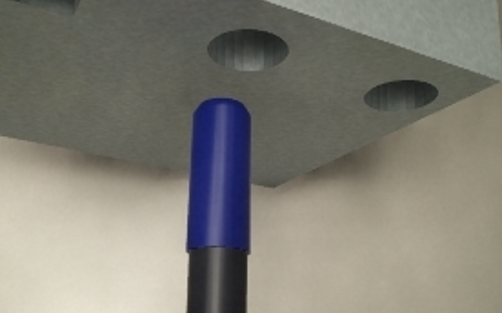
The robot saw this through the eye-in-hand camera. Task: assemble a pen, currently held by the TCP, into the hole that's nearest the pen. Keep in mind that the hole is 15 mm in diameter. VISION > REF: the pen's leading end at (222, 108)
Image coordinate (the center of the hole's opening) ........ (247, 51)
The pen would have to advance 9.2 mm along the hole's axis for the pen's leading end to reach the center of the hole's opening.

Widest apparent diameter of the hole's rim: 82 px
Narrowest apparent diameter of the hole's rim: 42 px
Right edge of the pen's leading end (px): (250, 108)
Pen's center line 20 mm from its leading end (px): (219, 209)
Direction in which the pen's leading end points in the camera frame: [0.03, -0.97, 0.26]
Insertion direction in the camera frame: [0.04, -0.97, 0.26]
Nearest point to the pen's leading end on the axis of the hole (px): (246, 96)
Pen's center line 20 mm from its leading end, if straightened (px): (217, 209)
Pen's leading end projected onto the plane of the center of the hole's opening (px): (223, 64)

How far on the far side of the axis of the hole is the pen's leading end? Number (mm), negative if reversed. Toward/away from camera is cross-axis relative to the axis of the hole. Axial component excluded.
5.2

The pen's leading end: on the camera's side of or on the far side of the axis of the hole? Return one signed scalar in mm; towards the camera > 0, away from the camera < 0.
-5.2

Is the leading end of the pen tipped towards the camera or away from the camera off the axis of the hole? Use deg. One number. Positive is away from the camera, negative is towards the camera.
0

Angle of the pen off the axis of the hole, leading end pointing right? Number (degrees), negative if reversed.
-1
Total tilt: 1°
